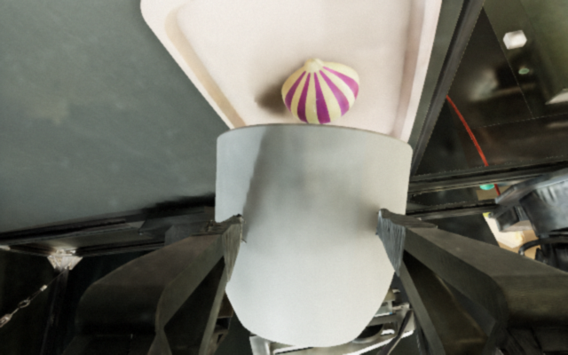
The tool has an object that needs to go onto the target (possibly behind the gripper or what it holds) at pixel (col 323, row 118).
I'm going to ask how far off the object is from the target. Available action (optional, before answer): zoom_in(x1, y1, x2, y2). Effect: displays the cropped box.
zoom_in(130, 0, 470, 340)
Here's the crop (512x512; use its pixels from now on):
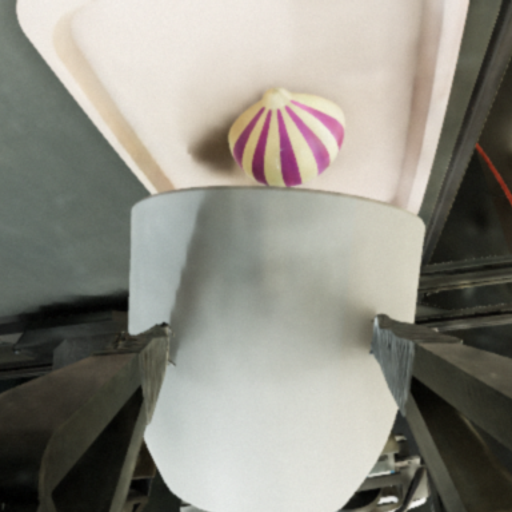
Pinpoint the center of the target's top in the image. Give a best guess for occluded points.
(291, 178)
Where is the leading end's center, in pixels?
(274, 223)
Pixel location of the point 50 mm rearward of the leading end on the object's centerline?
(266, 336)
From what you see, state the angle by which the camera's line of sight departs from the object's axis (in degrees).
77.6°
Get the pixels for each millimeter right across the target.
2.2
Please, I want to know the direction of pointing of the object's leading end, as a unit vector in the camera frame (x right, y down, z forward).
[0.08, -0.99, 0.12]
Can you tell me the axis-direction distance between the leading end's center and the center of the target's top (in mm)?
23.1 mm
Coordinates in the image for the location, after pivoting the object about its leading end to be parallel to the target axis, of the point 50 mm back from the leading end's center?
(285, 333)
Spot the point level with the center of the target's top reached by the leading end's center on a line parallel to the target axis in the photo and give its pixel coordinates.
(269, 180)
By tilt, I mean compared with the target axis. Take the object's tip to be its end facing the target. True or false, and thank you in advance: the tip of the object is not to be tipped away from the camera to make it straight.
False
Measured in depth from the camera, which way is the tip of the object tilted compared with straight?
Toward the camera
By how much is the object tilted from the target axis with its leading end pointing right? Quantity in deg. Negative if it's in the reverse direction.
+10.3
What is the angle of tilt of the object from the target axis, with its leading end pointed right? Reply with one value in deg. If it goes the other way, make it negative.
+10.3
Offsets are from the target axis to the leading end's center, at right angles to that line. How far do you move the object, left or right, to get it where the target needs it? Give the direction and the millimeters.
10.4 mm right
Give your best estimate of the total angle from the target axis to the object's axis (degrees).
18.2°
